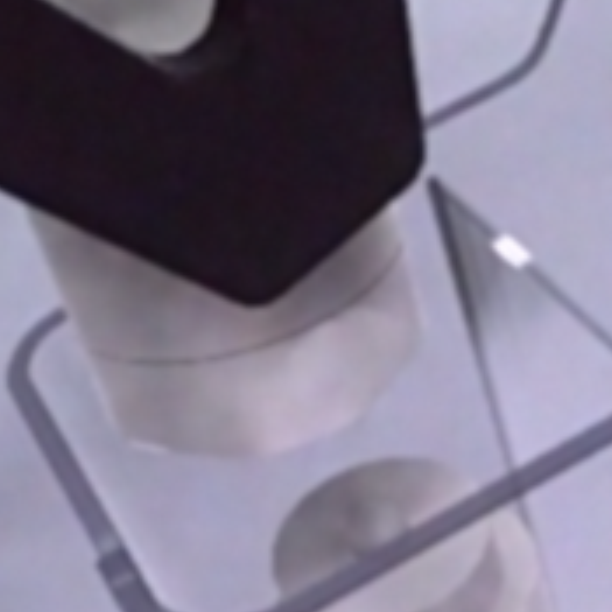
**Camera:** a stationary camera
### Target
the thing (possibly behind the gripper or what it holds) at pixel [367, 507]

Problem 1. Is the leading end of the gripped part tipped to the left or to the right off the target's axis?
Left
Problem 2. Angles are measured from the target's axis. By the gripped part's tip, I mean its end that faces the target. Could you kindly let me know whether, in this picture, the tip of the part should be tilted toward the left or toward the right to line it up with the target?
The tip should be tilted toward the right.
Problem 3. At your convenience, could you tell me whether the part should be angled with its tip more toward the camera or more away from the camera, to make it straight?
Away
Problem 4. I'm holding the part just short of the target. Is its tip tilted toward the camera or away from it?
Toward the camera.
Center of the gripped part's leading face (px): (267, 366)
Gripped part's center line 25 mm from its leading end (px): (156, 31)
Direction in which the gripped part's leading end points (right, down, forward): [0.22, 0.76, 0.61]
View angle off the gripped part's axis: 62.3 degrees
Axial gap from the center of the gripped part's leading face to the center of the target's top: 17.6 mm
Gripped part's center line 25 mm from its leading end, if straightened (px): (141, 65)
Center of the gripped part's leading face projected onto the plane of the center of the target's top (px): (333, 525)
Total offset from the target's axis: 3.2 mm
